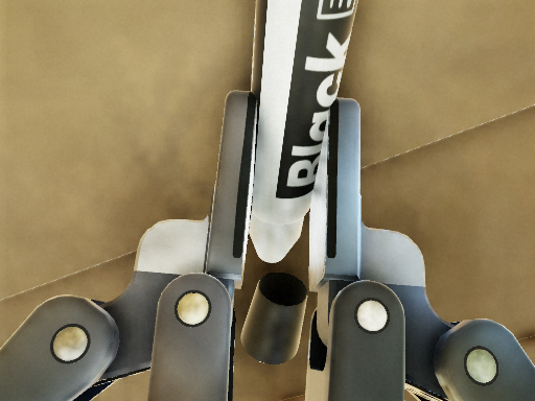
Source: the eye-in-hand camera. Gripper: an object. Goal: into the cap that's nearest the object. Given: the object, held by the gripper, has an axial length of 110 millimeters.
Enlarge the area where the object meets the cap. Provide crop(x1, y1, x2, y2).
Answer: crop(180, 81, 500, 401)
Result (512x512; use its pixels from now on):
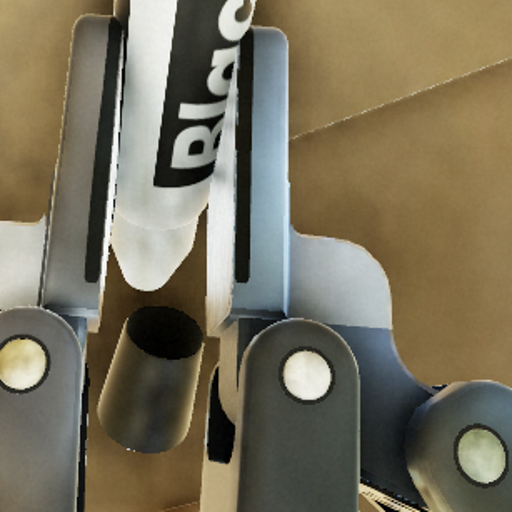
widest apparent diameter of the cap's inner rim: 78 px
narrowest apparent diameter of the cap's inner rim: 51 px
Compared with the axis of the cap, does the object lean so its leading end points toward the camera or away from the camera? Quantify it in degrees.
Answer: 13° away
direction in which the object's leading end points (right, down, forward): [-0.09, 0.73, 0.68]
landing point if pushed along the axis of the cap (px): (133, 327)
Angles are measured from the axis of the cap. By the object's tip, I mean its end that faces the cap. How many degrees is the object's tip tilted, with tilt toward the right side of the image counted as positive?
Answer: 3°
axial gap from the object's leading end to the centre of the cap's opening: 12.7 mm
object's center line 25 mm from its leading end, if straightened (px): (173, 148)
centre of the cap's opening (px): (164, 332)
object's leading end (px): (145, 272)
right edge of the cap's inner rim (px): (202, 341)
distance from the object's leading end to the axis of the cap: 5.9 mm
